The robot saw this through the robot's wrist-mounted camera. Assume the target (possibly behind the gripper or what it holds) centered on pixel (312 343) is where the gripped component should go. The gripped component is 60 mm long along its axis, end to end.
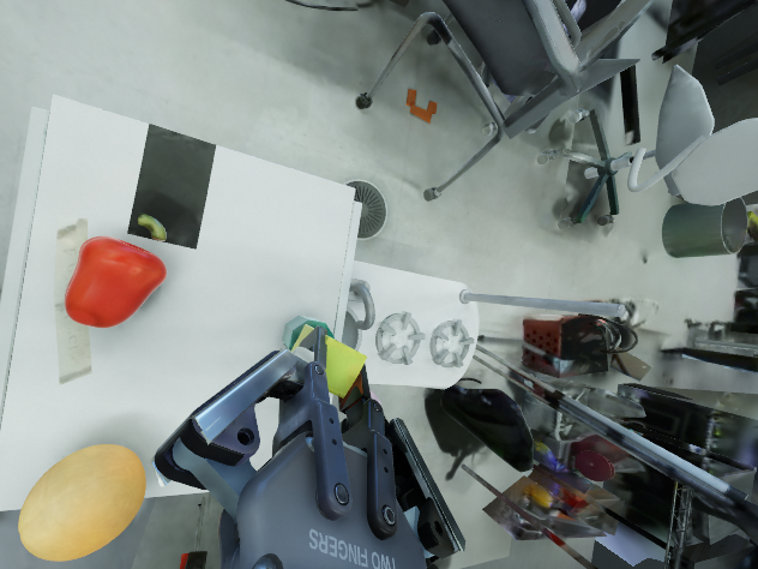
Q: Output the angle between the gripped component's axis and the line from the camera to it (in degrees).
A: 19 degrees
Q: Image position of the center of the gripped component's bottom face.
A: (312, 348)
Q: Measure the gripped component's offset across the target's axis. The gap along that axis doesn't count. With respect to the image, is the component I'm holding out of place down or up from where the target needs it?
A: down
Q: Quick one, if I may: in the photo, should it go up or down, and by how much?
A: Up, 3 mm
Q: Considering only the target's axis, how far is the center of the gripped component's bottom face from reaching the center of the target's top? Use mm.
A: Hard to tell at this size: probably 0 to 18 mm. A closer look would help.
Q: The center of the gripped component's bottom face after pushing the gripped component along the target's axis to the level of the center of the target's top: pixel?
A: (309, 346)
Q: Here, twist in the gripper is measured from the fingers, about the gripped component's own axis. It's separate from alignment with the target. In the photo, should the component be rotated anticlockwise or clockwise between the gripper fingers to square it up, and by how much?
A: It should be rotated 6° clockwise between the fingers.
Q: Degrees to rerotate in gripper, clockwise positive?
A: +6°
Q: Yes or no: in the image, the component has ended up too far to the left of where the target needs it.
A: Yes
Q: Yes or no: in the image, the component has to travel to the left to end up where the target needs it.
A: No
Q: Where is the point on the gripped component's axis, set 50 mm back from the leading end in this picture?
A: (332, 364)
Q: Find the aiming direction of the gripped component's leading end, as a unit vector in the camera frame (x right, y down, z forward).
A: [-0.36, -0.05, 0.93]
